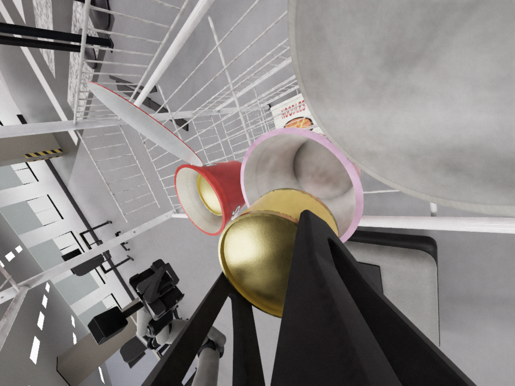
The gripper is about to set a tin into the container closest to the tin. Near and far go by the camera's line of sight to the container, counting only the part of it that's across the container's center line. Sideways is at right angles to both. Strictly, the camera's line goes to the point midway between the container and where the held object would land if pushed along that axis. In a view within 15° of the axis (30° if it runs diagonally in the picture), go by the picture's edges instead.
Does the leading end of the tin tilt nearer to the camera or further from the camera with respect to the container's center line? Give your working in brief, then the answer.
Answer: Leading end at (289, 230)
30 mm back along its center line: (276, 257)
If it were straight, that would be at (264, 258)
The difference has a component of 7.5 px nearer to the camera
At about 1.03 px/mm, that's 7.5 / 1.03 = 7.3 mm
Its tail end leans asin(7.3 / 30) = 14° that way, so its leading end points further from the camera
Final answer: Further
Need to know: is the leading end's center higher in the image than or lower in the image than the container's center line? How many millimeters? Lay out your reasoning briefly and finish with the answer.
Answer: Leading end at (289, 230), container at (289, 195)
Gap along the axis ≈ 13.8 mm
Pushed straight in, it lands at (298, 221)
Its miss has a component of 24.7 px toward the bottom of the picture
Scale that way ≈ 1.39 px/mm
Offset = 24.7 / 1.39 = 17.8 mm
Final answer: 17.8 mm lower
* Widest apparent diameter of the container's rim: 124 px
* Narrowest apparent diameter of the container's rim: 98 px
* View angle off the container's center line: 38°
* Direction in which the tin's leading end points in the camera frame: [0.40, -0.31, 0.86]
